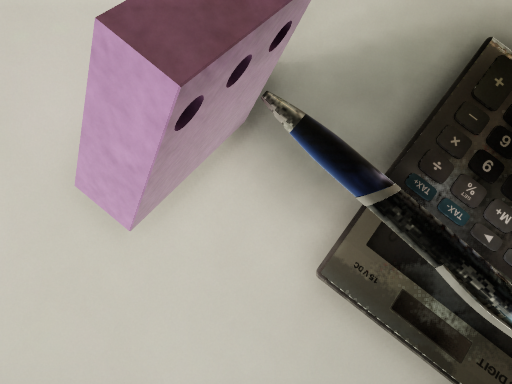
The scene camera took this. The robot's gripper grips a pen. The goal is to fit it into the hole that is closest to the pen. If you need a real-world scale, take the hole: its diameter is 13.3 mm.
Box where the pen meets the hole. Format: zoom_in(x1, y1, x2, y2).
zoom_in(210, 0, 380, 170)
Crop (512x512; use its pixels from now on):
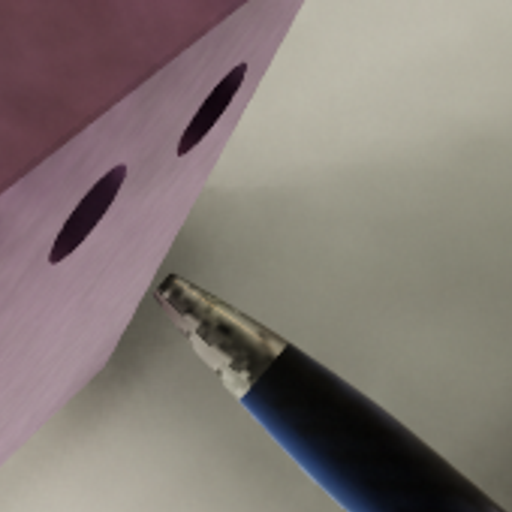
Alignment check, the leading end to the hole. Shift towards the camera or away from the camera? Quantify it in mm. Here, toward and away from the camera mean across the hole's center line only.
1.8 mm away
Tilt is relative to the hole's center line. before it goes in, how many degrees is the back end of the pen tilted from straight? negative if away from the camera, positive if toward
-5.8°
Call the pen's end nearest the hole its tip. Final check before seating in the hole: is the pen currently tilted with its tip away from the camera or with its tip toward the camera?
It is tilted with its tip 5.8° toward the camera.
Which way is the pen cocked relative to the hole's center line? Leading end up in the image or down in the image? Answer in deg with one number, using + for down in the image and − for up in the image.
-2.2
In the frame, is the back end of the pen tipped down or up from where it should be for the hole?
down
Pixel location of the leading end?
x=162, y=283
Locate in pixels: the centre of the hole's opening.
x=87, y=214
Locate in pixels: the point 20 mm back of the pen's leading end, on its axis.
x=302, y=404
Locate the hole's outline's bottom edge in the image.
x=50, y=263
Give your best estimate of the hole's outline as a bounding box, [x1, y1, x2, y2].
[49, 164, 126, 264]
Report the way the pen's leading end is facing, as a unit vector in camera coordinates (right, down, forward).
[-0.76, -0.65, -0.06]
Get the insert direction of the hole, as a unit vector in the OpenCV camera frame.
[-0.77, -0.63, 0.05]
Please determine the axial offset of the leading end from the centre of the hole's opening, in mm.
11.4
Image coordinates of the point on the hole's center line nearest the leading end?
x=168, y=279
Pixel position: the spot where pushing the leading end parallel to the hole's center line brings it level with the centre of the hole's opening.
x=80, y=218
